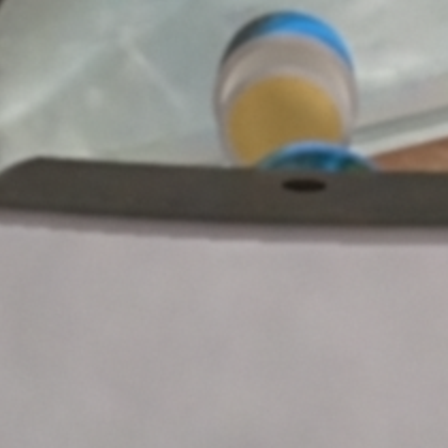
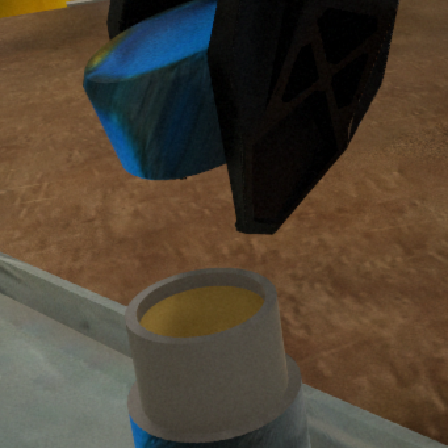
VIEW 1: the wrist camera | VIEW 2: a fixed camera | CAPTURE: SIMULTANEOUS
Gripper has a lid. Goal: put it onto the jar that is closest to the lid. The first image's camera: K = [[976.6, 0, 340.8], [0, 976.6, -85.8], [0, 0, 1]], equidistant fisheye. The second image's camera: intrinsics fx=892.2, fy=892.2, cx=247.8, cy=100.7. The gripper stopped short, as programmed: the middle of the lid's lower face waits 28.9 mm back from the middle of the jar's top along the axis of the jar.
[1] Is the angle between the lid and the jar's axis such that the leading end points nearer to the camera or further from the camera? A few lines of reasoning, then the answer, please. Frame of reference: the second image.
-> If it were straight, the lid would be seen about 73° from end-on
It's seen about 66° from end-on
Its back end leans 73 - 66 = 7° nearer to the camera, so its leading end points further from the camera
Final answer: Further

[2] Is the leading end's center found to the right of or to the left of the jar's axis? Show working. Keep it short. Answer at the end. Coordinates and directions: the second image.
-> Leading end at (209, 127), jar at (200, 302)
Gap along the axis ≈ 28.9 mm
Pushed straight on, it lands at (231, 275)
Its miss has a component of 34.3 px to the right
Scale that way ≈ 5.53 px/mm
Offset = 34.3 / 5.53 = 6.2 mm
Final answer: Right

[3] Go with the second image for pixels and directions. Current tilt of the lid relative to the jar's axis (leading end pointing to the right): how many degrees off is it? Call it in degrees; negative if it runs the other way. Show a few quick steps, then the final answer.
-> Leading end at (209, 127)
10 mm back along its center line: (187, 79)
If it were straight, that would be at (201, 73)
The difference has a component of 14.5 px to the left
At about 5.76 px/mm, that's 14.5 / 5.76 = 2.5 mm
Its back end leans asin(2.5 / 10) = 14° that way, so its leading end points to the right
Final answer: 14

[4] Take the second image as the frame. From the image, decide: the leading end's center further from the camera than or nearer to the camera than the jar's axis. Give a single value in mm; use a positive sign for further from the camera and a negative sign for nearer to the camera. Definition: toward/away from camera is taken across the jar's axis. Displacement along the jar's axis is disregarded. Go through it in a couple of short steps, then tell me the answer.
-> The second image: leading end at (209, 127), jar at (200, 302)
The first image: leading end at (313, 236), jar at (284, 130)
Let g be the gap along the axis, d the offset away from the second image's camera, and s the offset to the right in the second image
s ≈ 6.2 mm
In the second image it looks 29.6 mm out along the axis: 0.89 g + 0.46 d - 0.01 s = 29.6
In the first image it looks 5.5 mm across the axis (right is positive): 0.92 d - 0.39 s = 5.5
Solving: g = 28.9 mm, d = 8.6 mm
Final answer: 8.6
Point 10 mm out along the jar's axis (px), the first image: (284, 148)
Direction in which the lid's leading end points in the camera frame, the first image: [-0.04, 0.15, 0.99]
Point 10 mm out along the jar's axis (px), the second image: (192, 250)
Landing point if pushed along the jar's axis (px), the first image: (311, 172)
